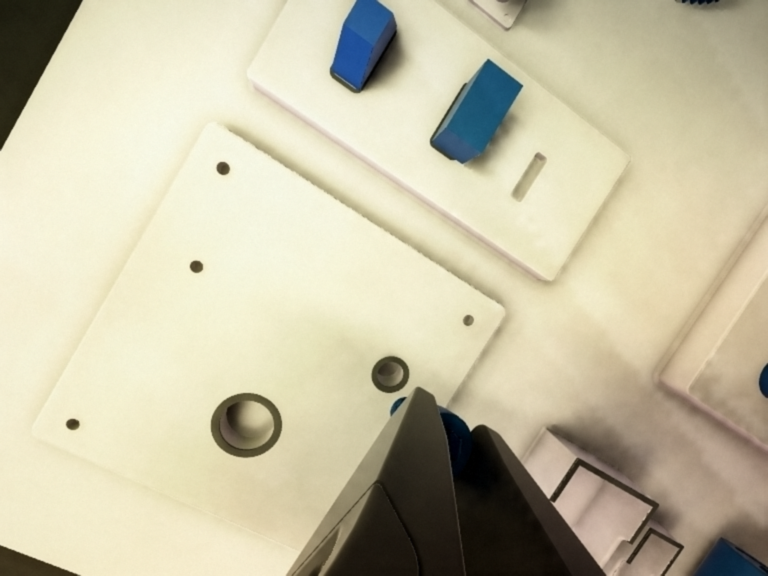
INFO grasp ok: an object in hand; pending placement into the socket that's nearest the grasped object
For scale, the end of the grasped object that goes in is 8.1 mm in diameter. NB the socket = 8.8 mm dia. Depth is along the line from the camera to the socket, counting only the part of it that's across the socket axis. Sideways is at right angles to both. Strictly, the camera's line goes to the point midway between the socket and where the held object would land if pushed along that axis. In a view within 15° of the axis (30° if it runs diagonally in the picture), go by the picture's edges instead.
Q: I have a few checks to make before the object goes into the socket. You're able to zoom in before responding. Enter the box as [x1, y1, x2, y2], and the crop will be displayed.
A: [330, 340, 430, 440]
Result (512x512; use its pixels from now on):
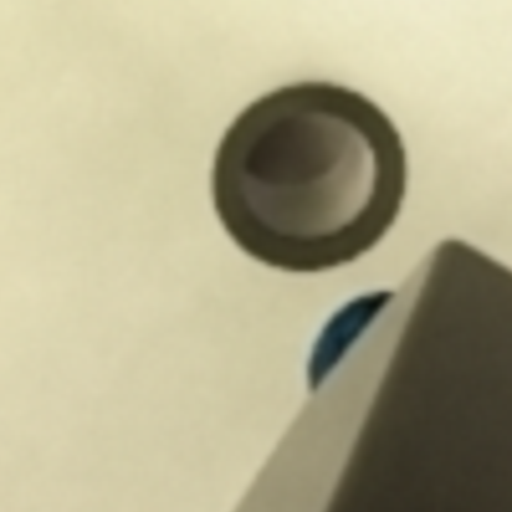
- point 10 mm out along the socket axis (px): [333, 239]
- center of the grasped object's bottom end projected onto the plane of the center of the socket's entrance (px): [309, 182]
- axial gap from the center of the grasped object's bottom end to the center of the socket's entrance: 26 mm
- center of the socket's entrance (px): [310, 177]

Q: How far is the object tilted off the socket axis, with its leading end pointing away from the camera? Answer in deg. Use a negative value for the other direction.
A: 11.0
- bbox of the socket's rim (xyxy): [243, 113, 376, 242]
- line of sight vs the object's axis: 19.6 degrees
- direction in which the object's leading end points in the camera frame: [-0.20, 0.10, 0.97]
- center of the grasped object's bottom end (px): [381, 369]
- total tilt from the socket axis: 14.2 degrees
